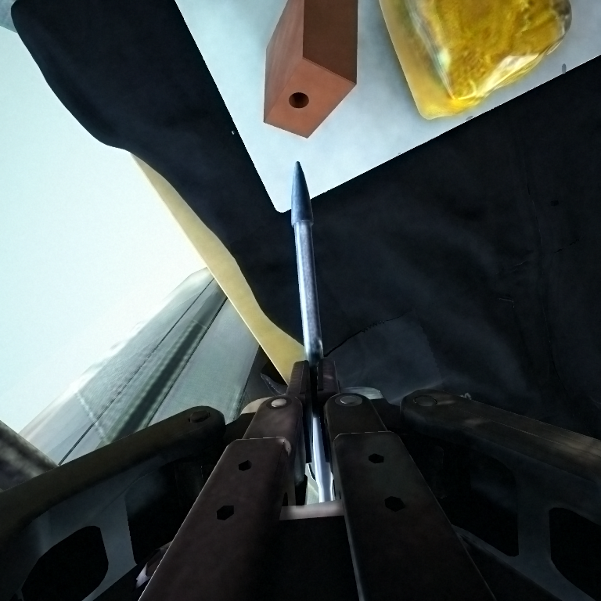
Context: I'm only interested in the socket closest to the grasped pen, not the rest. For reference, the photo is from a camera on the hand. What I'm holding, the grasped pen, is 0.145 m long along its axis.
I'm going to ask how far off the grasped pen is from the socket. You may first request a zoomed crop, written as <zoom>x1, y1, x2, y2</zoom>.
<zoom>210, 70, 380, 240</zoom>
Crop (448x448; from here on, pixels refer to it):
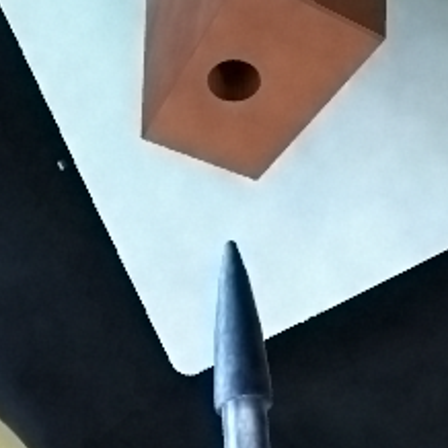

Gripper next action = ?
Swing the grasped pen's rear end 6° left and 4° to the far side, pivoting on its leading end. Shift the grasped pen 6 mm to the near side. Then guide it straight in.
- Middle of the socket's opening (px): (233, 81)
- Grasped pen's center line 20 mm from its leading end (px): (239, 353)
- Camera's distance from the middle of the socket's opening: 15.4 cm
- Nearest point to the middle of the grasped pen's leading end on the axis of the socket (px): (229, 225)
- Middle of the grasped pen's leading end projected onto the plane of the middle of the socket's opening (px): (234, 105)
